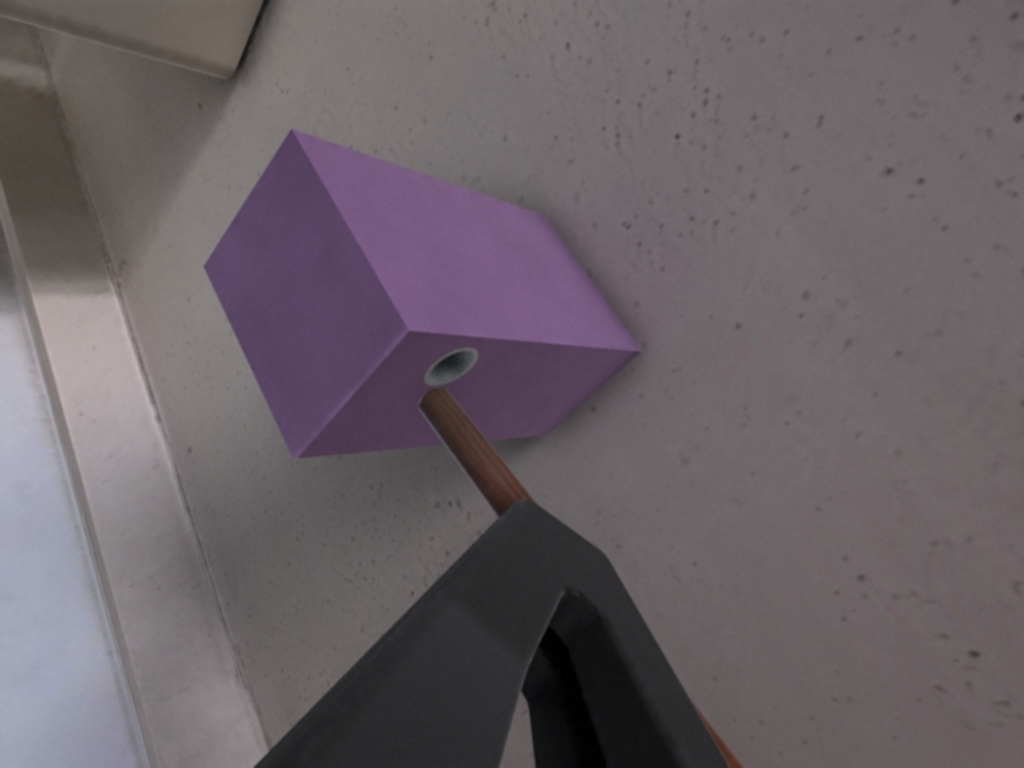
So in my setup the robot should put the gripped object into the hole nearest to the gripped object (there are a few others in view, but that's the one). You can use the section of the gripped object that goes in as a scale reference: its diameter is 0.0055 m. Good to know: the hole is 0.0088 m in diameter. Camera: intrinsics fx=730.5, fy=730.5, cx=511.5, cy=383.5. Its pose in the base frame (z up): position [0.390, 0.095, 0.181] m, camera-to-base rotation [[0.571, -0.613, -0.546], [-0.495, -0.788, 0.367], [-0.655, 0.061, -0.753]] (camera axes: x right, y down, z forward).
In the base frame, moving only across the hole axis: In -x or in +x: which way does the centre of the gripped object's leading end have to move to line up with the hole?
-x
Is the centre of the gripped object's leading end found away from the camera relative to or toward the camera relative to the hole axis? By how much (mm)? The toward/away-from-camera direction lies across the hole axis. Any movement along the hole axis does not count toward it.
toward, 18.3 mm
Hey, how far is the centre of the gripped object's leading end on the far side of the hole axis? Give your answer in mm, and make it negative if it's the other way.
-18.3
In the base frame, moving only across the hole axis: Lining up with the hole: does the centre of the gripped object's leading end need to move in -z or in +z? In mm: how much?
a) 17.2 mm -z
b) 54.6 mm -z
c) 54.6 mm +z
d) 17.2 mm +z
a
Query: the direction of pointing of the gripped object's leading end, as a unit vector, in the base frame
[-0.06, 0.99, 0.11]
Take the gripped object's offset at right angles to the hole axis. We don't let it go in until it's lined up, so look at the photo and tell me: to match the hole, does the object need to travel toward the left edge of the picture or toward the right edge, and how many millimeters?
Toward the right edge, 5.0 mm
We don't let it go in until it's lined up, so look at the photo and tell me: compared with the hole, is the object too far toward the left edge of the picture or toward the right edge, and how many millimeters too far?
Toward the left edge, 5.0 mm
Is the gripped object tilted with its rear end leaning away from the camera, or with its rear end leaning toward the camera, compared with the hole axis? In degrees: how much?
away, 2°
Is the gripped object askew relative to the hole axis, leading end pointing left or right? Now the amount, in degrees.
left, 7°
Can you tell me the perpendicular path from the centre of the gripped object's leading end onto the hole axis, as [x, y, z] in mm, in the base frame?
[-8.2, 0.0, -17.2]
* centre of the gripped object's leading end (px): (430, 395)
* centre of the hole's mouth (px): (451, 367)
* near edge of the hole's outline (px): (446, 357)
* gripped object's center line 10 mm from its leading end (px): (471, 450)
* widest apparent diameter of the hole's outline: 52 px
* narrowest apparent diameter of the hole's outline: 22 px
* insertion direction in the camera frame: [-0.49, -0.79, 0.37]
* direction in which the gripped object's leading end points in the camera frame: [-0.60, -0.74, 0.32]
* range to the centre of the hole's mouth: 12.4 cm
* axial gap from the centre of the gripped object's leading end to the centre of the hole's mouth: 10.7 mm
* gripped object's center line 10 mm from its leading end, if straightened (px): (463, 454)
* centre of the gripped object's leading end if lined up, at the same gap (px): (482, 418)
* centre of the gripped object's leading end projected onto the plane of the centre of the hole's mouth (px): (396, 337)
